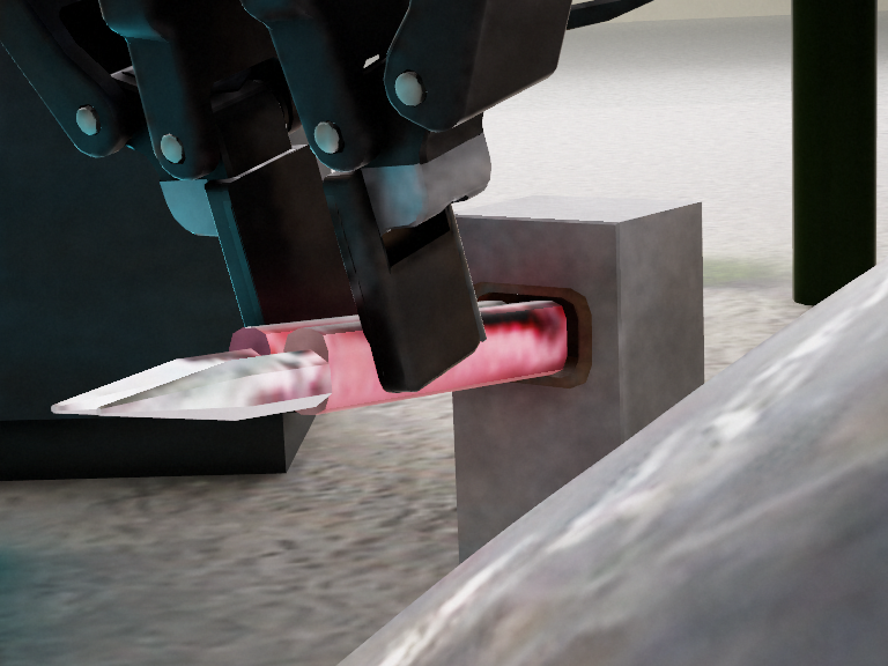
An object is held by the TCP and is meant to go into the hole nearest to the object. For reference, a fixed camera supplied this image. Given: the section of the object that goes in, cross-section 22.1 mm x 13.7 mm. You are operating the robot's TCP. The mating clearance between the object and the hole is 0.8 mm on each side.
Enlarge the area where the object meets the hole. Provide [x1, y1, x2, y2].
[230, 220, 670, 660]
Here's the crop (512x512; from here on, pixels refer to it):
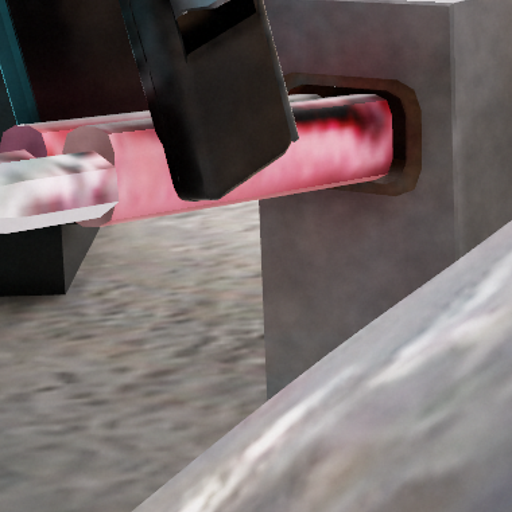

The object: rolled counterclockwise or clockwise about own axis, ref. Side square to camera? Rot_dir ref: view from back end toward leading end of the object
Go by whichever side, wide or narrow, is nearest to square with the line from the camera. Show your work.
Across its leading end, its midline runs from [336, 93] to [340, 178]
Square to the camera, that would run from [332, 94] to [345, 178]
So it's rolled about 7° clockwise
So: clockwise

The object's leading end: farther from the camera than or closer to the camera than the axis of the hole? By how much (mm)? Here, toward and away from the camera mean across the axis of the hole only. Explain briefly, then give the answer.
Leading end at [338, 136], hole at [344, 133]
Gap along the axis ≈ 1.9 mm
Pushed straight in, it lands at [345, 134]
Its miss has a component of 1.3 px closer to the camera
Scale that way ≈ 5.08 px/mm
Offset = 1.3 / 5.08 = 0.3 mm
So: closer, 0.3 mm

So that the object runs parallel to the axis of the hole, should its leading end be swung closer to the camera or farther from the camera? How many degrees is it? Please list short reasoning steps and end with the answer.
If it were straight, the object would be seen about 35° from end-on
It's seen about 38° from end-on
Its back end leans 38 - 35 = 3° farther from the camera, so its leading end points closer to the camera
So: farther, 3 deg

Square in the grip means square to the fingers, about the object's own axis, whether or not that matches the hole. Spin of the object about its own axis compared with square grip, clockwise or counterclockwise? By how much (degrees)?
0 deg

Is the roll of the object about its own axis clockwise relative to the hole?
no

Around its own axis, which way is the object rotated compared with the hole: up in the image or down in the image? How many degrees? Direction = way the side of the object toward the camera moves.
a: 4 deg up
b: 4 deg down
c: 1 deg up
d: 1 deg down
a

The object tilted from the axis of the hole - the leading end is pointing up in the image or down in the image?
down

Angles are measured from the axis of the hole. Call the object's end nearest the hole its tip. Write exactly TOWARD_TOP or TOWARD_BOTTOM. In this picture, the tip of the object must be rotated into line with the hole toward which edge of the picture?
TOWARD_TOP

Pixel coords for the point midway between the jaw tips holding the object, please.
[166, 171]

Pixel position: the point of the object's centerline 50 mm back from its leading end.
[123, 167]

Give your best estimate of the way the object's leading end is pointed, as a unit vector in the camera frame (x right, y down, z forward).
[0.64, -0.09, 0.76]

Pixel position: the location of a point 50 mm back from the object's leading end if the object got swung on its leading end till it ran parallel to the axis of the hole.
[142, 199]
